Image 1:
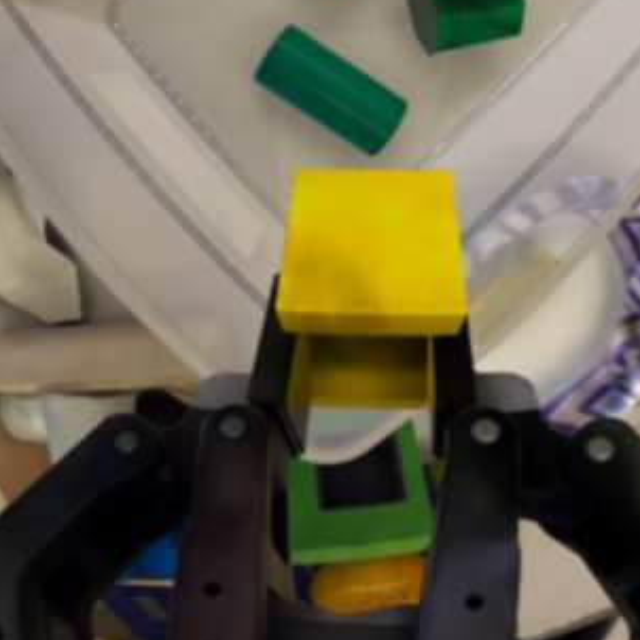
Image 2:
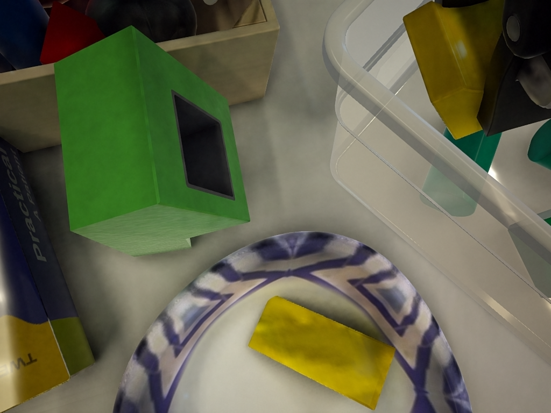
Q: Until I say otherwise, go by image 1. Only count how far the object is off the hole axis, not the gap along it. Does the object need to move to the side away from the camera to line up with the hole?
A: No
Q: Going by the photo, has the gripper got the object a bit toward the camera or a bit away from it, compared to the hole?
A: A bit away from the camera, 4.4 mm.
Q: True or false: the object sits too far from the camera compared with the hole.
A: True
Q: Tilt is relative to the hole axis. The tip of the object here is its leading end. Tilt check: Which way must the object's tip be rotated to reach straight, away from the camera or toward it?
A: The tip must be rotated 13° toward the camera.
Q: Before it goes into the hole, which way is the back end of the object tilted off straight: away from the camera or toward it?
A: The back end is tilted 13° toward the camera.
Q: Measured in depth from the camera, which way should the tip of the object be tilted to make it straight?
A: Toward the camera
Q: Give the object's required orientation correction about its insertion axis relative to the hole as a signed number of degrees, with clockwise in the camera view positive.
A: -9°
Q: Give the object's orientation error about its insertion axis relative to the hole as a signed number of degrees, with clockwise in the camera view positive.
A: 9°
